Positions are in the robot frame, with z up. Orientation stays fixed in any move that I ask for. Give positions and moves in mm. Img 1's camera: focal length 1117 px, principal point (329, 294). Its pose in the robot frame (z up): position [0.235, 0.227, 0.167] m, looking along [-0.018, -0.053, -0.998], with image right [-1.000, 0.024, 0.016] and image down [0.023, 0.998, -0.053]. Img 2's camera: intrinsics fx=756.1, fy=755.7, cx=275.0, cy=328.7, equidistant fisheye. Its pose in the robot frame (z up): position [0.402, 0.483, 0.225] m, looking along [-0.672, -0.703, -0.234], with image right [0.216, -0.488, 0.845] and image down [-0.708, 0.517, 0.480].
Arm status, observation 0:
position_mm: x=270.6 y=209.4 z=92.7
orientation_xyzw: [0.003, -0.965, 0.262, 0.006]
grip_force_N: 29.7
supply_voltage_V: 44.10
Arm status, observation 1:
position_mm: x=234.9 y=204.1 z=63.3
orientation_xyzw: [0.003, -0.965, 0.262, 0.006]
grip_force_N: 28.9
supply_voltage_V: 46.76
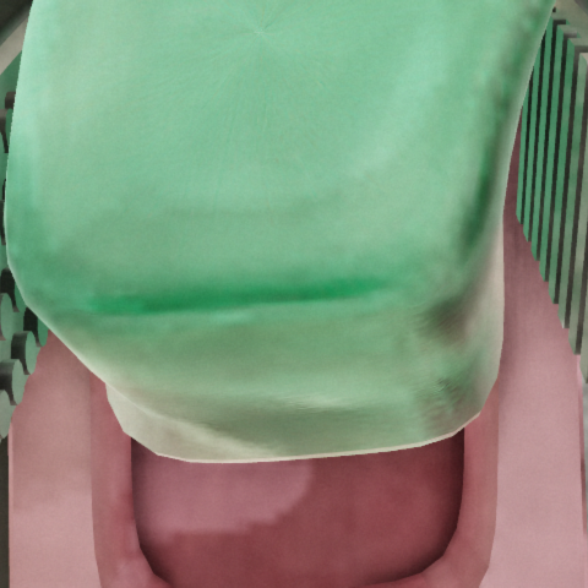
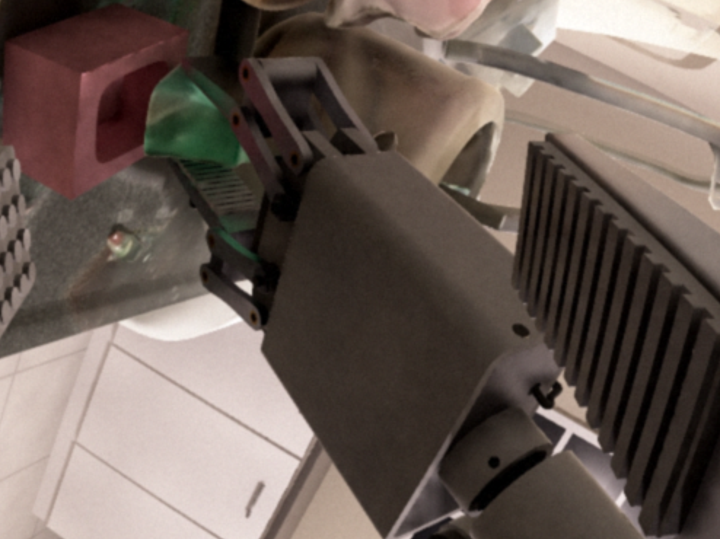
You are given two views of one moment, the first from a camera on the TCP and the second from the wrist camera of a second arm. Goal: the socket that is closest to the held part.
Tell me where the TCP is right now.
x=234.9 y=204.1 z=63.3

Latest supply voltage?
46.76 V

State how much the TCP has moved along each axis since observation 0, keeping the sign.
x=-35.7 y=-5.3 z=-29.4
